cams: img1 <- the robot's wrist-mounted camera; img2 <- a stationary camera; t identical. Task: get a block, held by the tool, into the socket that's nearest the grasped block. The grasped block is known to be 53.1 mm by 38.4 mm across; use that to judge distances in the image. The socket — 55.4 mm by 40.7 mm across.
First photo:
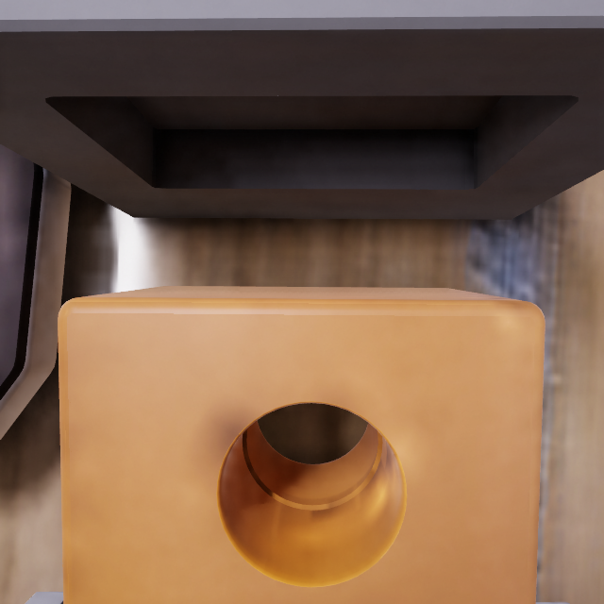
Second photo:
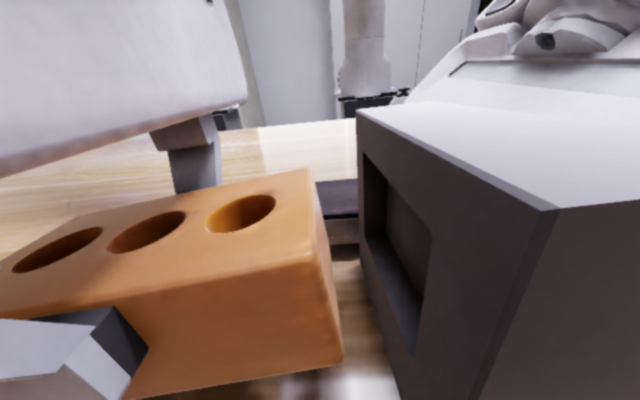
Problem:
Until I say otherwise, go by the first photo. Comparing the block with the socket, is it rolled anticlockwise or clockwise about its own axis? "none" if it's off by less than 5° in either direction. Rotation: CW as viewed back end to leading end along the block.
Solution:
none

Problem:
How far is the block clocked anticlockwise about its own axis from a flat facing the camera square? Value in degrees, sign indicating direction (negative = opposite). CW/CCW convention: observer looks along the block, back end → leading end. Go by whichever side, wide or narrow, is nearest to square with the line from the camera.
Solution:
1

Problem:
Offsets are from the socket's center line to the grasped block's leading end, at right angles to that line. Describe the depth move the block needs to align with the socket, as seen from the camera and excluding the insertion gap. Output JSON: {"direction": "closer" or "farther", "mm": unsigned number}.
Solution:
{"direction": "closer", "mm": 2.2}

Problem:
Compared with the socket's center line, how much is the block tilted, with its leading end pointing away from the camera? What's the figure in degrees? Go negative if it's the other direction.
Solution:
-6

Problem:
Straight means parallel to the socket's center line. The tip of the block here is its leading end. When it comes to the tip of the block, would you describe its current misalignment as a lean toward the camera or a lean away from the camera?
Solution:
Toward
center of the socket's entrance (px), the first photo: (311, 154)
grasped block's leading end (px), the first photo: (302, 291)
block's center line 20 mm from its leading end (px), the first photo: (302, 432)
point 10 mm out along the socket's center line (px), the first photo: (310, 227)
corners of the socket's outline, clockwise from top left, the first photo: (38, 96), (584, 95), (475, 189), (154, 188)
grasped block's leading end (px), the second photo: (325, 245)
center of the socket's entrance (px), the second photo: (382, 235)
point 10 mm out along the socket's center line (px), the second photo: (351, 238)
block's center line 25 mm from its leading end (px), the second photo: (252, 259)
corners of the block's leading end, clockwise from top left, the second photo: (311, 165), (328, 241), (346, 364), (316, 255)
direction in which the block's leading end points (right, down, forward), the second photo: [0.98, -0.20, -0.05]
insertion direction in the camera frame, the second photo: [0.99, -0.11, 0.00]
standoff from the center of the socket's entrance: 18.7 mm
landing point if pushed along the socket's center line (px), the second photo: (381, 239)
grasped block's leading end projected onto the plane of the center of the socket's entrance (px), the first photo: (304, 159)

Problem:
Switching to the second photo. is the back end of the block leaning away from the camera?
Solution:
yes
